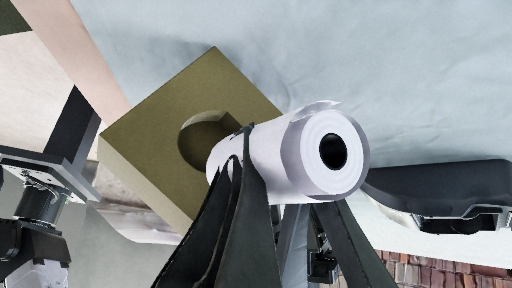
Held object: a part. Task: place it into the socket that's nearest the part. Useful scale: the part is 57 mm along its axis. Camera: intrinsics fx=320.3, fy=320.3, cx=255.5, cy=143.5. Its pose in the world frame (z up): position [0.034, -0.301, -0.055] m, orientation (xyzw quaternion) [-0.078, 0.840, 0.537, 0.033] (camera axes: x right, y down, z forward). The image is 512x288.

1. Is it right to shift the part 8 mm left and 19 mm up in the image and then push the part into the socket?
Not yet. Swing the part's tail end 4 degrees left and 9 degrees up in the image, pivoting on its leading end. Then make that move, and push it straight in.

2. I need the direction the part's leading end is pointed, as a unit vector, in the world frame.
[0.44, 0.89, -0.14]

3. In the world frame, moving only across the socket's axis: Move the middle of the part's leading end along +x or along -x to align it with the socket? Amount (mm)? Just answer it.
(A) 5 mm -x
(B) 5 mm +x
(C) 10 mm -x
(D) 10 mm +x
D

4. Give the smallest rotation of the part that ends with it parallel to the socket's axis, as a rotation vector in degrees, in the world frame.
[7, -3, 6]

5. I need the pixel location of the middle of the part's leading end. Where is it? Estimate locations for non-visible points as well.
(244, 169)

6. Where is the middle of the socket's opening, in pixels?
(216, 142)

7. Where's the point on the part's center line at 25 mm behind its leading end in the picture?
(274, 162)

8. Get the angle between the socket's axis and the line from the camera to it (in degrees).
28

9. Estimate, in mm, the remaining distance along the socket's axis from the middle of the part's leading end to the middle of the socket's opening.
20 mm

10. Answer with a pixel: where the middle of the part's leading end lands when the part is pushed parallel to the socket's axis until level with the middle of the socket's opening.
(228, 178)
